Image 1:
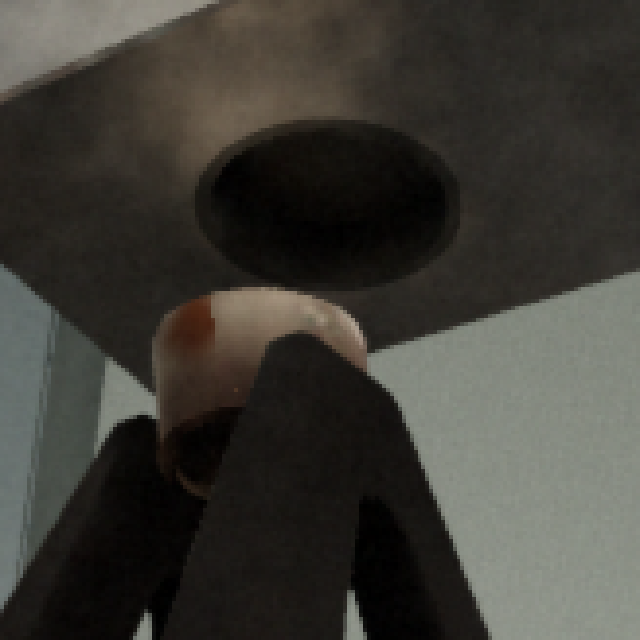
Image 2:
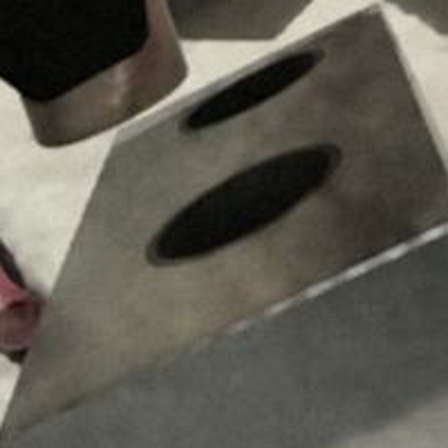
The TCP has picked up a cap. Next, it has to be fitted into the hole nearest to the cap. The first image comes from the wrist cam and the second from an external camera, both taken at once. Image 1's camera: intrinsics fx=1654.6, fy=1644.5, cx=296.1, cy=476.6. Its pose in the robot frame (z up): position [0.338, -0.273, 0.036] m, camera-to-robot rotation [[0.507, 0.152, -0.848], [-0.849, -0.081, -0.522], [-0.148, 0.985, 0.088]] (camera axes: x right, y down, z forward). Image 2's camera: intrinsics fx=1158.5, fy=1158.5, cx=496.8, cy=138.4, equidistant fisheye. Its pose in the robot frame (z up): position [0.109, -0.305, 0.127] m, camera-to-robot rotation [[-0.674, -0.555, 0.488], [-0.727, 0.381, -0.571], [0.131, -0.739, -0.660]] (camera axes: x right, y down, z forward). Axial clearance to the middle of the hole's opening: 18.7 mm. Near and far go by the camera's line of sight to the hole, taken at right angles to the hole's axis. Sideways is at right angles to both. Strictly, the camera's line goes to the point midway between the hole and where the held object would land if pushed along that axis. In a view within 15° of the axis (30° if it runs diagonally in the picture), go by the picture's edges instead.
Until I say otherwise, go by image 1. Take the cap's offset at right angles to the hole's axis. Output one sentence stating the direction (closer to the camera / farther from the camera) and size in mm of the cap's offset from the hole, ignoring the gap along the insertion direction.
The cap is 4.5 mm closer to the camera.
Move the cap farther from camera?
Yes
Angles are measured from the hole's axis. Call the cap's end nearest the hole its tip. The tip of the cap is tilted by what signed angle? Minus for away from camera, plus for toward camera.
+4°
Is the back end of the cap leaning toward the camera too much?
No
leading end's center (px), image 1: x=260, y=342
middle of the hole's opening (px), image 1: x=329, y=211
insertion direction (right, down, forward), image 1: [-0.02, -0.87, 0.49]
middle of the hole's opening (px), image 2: x=241, y=202
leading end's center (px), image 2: x=114, y=108
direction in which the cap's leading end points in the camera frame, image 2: [0.33, 0.87, 0.37]
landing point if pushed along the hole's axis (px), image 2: x=189, y=240
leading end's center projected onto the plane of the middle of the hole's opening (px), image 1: x=257, y=184
